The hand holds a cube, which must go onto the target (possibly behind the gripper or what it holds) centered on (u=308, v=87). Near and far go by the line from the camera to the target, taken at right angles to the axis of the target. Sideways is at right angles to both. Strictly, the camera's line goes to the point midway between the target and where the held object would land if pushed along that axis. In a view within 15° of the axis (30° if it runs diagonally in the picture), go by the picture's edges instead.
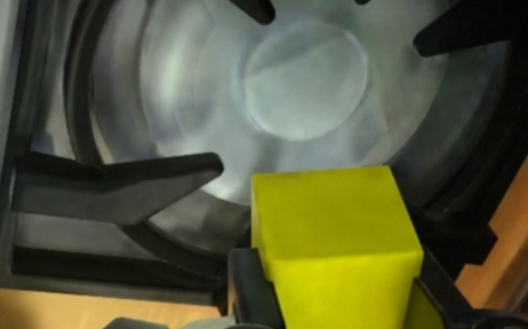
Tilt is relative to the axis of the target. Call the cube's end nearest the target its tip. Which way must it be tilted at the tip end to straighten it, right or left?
left
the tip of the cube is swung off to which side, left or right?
right
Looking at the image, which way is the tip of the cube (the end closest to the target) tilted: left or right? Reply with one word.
right
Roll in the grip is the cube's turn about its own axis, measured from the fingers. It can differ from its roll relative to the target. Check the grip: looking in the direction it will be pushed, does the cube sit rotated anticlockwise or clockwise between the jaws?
It sits rotated anticlockwise between the jaws.
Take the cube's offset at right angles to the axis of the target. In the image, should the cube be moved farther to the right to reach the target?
Yes
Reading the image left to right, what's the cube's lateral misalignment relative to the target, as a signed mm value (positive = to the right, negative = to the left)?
-15.0 mm
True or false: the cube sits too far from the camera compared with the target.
True
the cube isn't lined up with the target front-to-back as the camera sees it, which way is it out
back, away from the camera
